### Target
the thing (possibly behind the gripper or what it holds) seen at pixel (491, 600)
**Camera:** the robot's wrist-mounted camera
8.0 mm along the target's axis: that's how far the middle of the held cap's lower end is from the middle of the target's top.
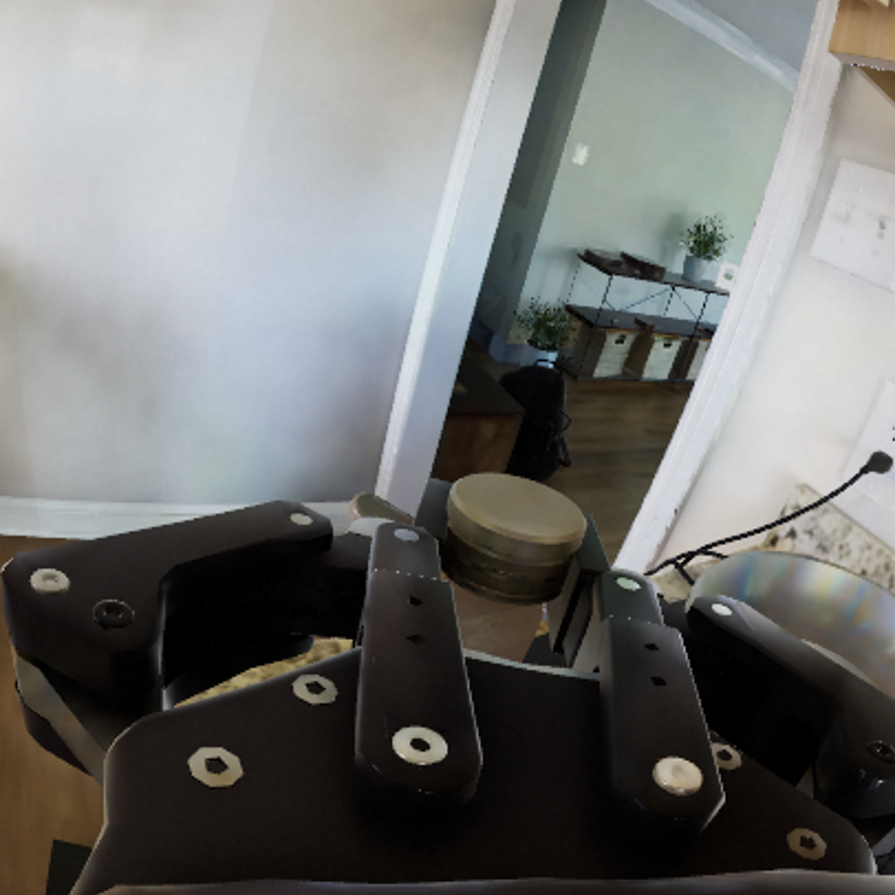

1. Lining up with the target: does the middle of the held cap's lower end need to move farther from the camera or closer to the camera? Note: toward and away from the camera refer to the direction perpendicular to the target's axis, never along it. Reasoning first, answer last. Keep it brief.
Bottom at (500,565), target at (491,600)
Gap along the axis ≈ 8.0 mm
Pushed straight on, it lands at (491,589)
Its miss has a component of 10.4 px farther from the camera
Scale that way ≈ 2.82 px/mm
Offset = 10.4 / 2.82 = 3.7 mm
=> closer
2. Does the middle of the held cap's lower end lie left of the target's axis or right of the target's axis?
left
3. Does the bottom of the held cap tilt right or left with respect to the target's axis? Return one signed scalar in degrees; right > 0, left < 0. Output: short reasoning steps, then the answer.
Bottom at (500,565)
10 mm back along its center line: (512,529)
If it were straight, that would be at (512,533)
The difference has a component of 2.0 px left
At about 4.52 px/mm, that's 2.0 / 4.52 = 0.4 mm
Its back end leans asin(0.4 / 10) = 2° that way, so its bottom points right
=> 2
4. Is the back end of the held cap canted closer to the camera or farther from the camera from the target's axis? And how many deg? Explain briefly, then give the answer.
If it were straight, the held cap would be seen about 51° from end-on
It's seen about 60° from end-on
Its back end leans 60 - 51 = 9° farther from the camera, so its bottom points closer to the camera
=> farther, 9°
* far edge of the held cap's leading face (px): (512,537)
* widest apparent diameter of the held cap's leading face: 135 px
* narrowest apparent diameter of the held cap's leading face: 67 px
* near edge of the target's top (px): (477,636)
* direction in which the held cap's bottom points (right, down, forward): [-0.25, 0.95, 0.16]
